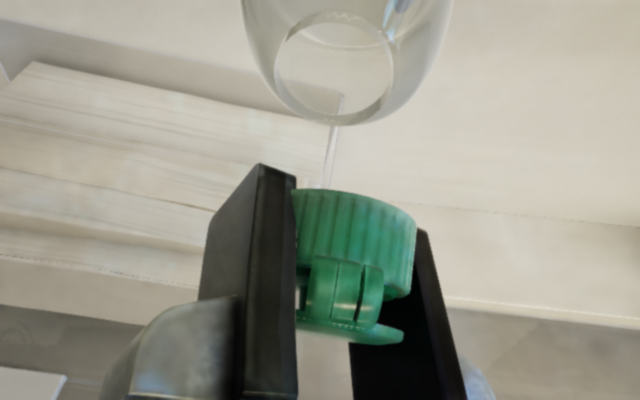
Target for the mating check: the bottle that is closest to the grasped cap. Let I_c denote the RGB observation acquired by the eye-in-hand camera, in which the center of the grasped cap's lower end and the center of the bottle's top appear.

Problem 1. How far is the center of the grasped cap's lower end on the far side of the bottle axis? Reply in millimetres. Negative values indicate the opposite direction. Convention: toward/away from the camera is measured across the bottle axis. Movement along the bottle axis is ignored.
16

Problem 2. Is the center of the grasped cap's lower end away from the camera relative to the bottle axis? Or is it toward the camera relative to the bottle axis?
away

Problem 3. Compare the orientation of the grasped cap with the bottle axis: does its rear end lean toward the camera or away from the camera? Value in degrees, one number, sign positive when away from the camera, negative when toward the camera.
20

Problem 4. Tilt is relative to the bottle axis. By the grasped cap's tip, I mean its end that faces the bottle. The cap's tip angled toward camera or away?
toward

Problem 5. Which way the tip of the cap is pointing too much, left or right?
It points too much to the right.

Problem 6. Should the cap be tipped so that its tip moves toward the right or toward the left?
Its tip should move toward the left.
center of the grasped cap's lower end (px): [338, 218]
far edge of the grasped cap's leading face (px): [334, 238]
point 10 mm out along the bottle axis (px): [329, 98]
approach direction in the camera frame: [0.11, -0.76, 0.64]
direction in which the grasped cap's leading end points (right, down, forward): [0.16, -0.93, 0.34]
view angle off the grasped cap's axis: 72°
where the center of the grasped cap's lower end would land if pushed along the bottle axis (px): [346, 132]
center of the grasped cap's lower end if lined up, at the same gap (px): [321, 154]
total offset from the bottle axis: 17 mm
